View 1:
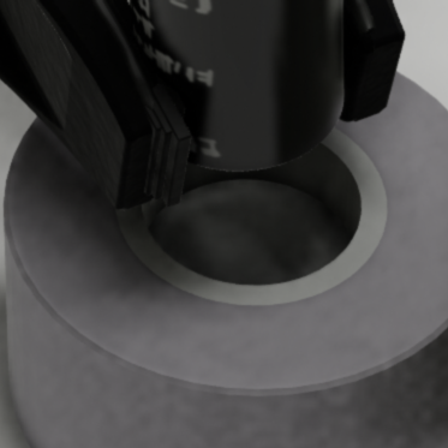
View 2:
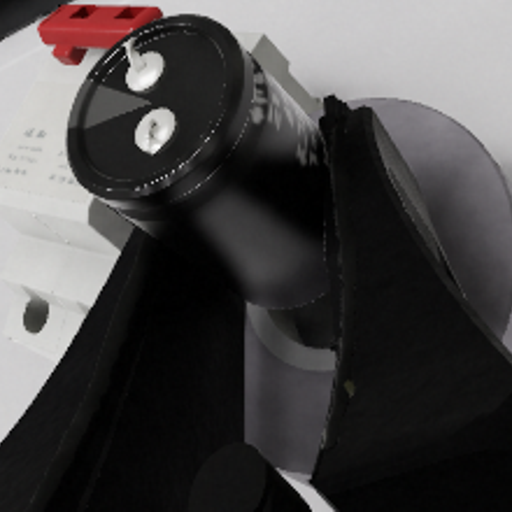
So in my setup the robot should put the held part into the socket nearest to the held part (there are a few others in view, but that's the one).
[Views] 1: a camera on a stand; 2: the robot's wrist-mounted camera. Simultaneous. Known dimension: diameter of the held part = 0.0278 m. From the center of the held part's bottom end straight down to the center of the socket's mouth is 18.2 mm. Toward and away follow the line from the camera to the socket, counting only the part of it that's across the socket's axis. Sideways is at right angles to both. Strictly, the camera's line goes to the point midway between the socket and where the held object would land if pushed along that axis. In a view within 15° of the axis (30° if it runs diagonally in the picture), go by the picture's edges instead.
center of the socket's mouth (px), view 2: (334, 261)
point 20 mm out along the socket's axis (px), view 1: (256, 101)
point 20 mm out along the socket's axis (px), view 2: (280, 213)
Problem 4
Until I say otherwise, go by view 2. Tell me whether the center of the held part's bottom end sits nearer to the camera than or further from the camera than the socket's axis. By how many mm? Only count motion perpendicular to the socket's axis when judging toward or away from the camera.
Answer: nearer, 2.4 mm
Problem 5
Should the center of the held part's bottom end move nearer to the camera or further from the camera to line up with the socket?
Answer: further
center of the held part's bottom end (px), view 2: (293, 226)
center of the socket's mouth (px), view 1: (251, 202)
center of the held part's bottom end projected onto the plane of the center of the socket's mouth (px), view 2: (343, 269)
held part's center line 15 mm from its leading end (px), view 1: (237, 21)
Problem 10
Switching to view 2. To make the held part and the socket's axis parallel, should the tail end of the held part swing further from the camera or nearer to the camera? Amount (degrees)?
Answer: further, 4.0°
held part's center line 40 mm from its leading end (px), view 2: (165, 112)
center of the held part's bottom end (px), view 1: (240, 103)
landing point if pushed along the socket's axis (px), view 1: (236, 195)
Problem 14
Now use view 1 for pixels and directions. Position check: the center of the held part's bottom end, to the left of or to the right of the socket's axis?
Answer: left
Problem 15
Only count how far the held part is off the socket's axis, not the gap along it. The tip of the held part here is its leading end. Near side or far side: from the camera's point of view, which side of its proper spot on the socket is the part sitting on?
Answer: Far side
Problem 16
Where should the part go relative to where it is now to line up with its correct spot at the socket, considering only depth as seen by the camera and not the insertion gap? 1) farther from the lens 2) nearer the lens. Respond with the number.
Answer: 2
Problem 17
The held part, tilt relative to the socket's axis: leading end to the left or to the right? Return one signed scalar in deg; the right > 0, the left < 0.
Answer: 3.6
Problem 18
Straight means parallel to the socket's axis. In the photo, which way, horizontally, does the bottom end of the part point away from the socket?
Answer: Right
